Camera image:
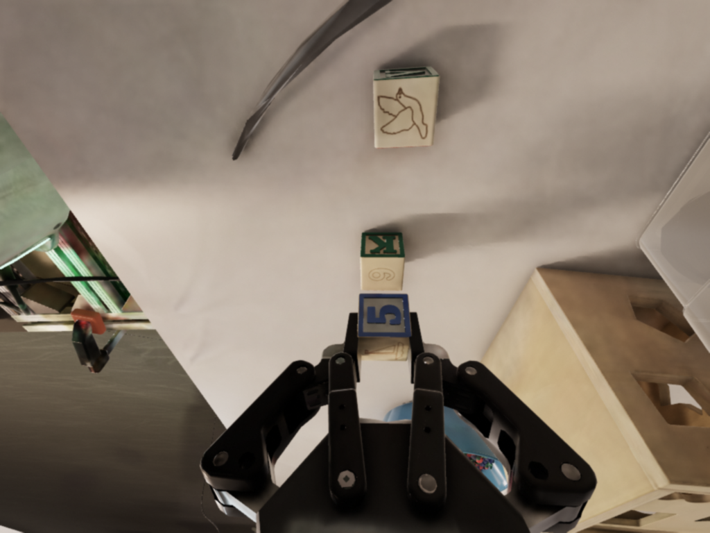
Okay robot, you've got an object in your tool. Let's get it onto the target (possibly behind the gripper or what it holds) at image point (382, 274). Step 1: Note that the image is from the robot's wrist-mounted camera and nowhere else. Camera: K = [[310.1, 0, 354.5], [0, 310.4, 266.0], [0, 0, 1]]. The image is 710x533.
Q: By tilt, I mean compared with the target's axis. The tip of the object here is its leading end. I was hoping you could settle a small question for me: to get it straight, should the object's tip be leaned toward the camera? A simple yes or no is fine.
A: No
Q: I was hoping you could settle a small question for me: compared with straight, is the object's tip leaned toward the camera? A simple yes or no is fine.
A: Yes
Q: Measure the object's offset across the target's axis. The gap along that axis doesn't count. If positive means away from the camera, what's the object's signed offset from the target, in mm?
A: +7.1 mm
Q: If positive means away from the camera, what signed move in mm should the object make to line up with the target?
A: -7.1 mm
